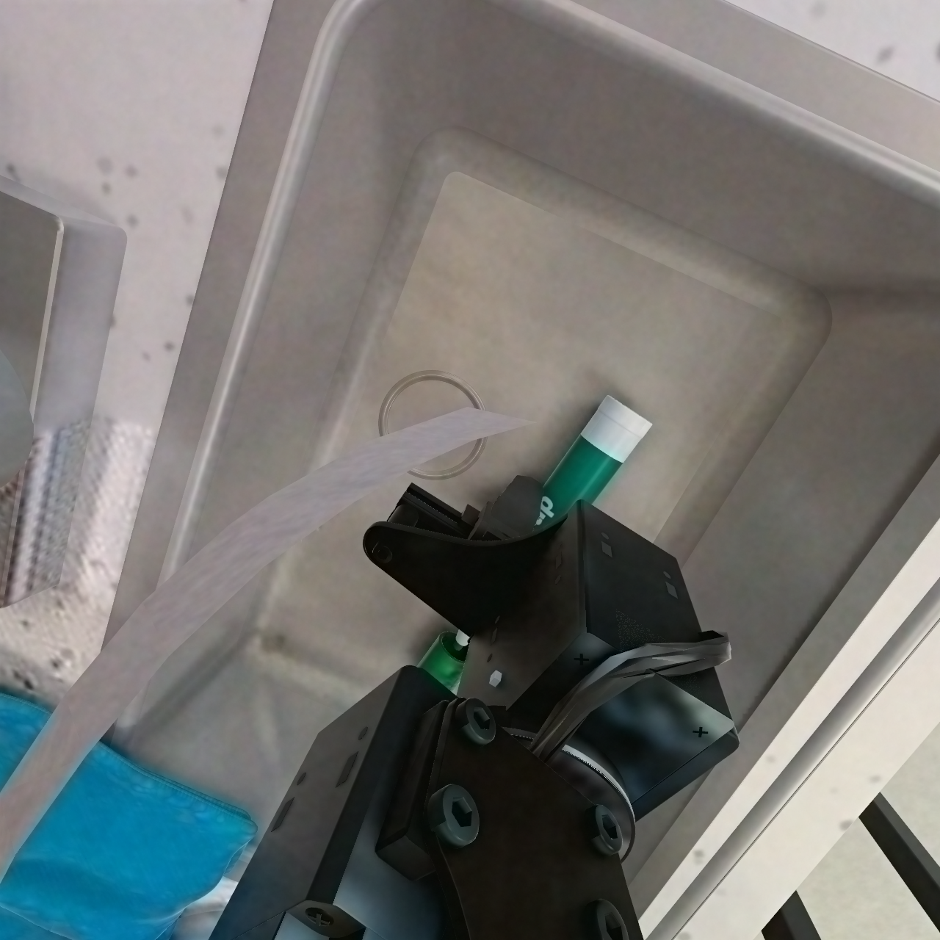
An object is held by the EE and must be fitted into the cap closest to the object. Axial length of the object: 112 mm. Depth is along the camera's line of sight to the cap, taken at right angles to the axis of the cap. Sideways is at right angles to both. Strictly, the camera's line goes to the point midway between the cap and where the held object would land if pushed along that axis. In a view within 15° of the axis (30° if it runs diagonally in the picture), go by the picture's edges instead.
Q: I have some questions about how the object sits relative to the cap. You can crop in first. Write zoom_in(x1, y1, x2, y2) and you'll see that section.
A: zoom_in(400, 590, 500, 690)
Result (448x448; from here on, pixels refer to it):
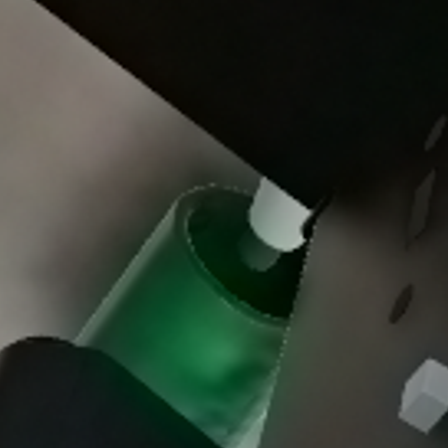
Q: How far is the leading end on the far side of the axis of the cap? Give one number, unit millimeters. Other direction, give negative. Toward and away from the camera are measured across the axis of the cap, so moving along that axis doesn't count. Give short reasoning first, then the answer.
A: Leading end at x=251, y=258, cap at x=257, y=254
Gap along the axis ≈ 0.7 mm
Pushed straight in, it lands at x=247, y=263
Its miss has a component of 13.2 px closer to the camera
Scale that way ≈ 6.24 px/mm
Offset = 13.2 / 6.24 = 2.1 mm
So: -2.1
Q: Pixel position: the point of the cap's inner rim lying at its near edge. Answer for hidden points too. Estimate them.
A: x=231, y=291
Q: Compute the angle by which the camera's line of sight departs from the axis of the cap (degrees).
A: 58
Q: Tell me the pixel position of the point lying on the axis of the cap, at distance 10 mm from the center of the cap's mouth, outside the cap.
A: x=316, y=174
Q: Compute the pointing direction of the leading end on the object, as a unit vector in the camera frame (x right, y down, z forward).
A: [-0.52, 0.81, 0.27]
